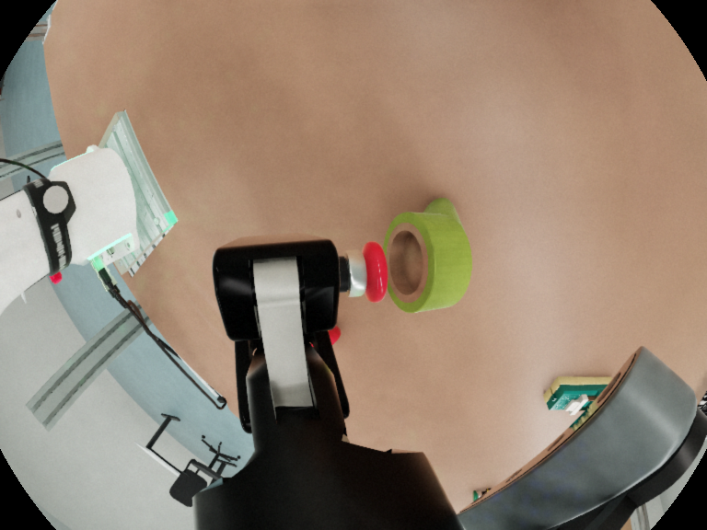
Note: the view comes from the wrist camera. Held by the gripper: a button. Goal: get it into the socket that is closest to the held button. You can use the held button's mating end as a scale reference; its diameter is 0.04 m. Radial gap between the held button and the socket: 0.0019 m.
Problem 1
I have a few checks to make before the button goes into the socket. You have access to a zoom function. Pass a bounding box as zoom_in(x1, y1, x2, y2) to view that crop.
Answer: zoom_in(320, 170, 470, 320)
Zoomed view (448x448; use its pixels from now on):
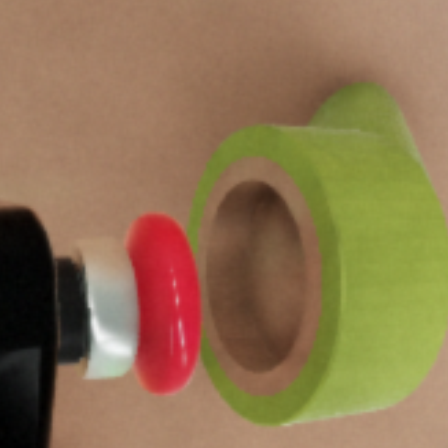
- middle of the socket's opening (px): (251, 276)
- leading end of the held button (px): (178, 302)
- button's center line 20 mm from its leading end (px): (90, 308)
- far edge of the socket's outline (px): (206, 280)
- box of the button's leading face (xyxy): [154, 216, 208, 387]
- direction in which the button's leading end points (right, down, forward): [0.97, -0.06, 0.22]
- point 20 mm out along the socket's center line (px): (171, 280)
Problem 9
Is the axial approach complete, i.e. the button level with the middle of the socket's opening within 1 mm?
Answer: no
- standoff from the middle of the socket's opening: 17.1 mm
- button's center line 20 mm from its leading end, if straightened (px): (93, 307)
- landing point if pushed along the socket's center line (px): (245, 298)
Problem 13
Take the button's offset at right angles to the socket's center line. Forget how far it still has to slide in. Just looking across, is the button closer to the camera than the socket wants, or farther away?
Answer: farther away
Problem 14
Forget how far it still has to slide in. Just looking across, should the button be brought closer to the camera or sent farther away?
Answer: closer
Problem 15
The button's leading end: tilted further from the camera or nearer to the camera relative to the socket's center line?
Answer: nearer
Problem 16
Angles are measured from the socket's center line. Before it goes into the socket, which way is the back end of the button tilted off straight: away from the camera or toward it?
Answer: The back end is tilted 7.9° away from the camera.
